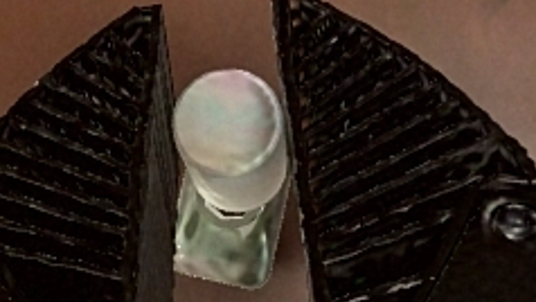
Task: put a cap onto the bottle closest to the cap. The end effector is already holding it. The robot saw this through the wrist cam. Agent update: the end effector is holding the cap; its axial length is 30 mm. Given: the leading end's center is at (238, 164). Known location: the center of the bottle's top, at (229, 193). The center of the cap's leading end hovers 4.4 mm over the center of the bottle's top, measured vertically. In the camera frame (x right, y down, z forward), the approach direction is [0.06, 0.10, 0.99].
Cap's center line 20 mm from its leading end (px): (231, 136)
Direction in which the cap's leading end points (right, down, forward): [0.10, 0.27, 0.96]
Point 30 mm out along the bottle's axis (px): (225, 192)
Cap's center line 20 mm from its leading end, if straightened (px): (236, 159)
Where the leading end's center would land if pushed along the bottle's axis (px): (238, 165)

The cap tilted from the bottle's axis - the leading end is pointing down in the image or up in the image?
Down

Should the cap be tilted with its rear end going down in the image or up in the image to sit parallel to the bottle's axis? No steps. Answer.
Down

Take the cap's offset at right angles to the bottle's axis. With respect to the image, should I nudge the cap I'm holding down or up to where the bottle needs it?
down

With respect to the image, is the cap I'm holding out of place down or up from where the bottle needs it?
up

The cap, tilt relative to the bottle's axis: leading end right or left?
Right

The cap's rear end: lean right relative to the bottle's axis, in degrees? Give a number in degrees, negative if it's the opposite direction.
-2
